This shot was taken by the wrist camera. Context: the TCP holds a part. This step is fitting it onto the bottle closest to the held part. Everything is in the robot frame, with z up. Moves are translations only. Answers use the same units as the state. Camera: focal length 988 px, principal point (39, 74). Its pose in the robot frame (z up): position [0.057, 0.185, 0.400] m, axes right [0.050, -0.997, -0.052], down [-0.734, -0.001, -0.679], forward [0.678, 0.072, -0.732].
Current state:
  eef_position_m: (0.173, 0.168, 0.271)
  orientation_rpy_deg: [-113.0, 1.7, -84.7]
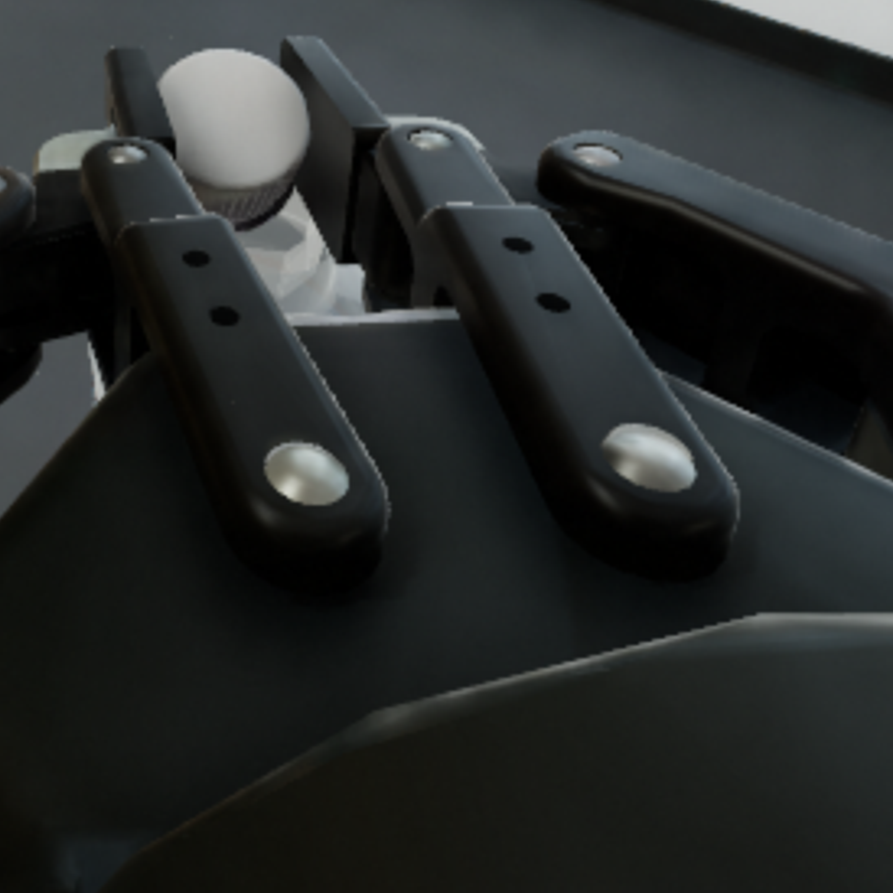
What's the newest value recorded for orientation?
[-113.0, 1.7, -84.7]

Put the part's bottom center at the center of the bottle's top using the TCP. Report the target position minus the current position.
(-0.005, -0.009, -0.007)
